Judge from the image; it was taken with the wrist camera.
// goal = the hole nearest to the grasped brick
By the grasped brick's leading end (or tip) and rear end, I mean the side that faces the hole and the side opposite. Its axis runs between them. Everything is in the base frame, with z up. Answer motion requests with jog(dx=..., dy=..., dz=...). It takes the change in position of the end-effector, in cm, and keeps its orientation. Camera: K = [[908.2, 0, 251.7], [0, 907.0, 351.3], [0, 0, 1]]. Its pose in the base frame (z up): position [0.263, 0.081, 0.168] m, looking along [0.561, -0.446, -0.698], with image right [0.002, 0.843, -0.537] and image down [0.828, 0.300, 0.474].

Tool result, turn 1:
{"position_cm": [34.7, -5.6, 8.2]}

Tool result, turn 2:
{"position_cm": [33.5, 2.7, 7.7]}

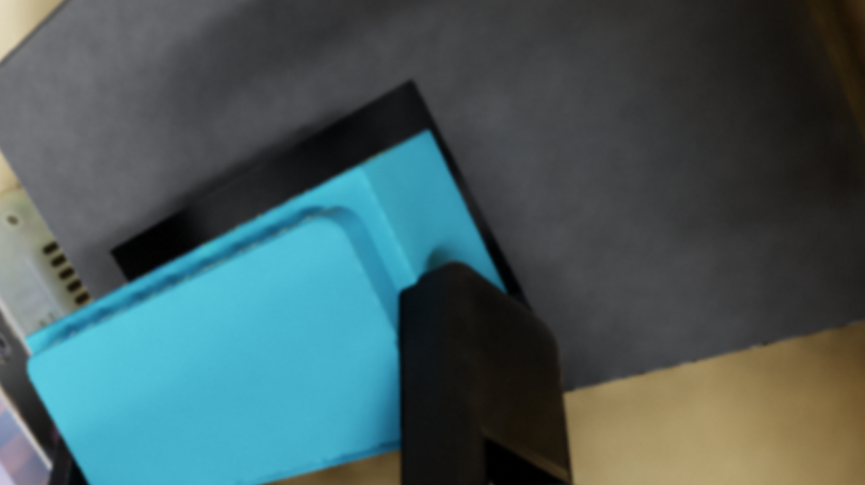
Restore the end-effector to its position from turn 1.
jog(dx=1.2, dy=-8.3, dz=0.5)
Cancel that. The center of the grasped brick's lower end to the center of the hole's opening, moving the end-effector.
jog(dx=0.1, dy=-0.7, dz=-1.2)
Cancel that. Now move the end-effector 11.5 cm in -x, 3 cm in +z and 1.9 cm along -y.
jog(dx=-11.5, dy=-1.9, dz=3.0)
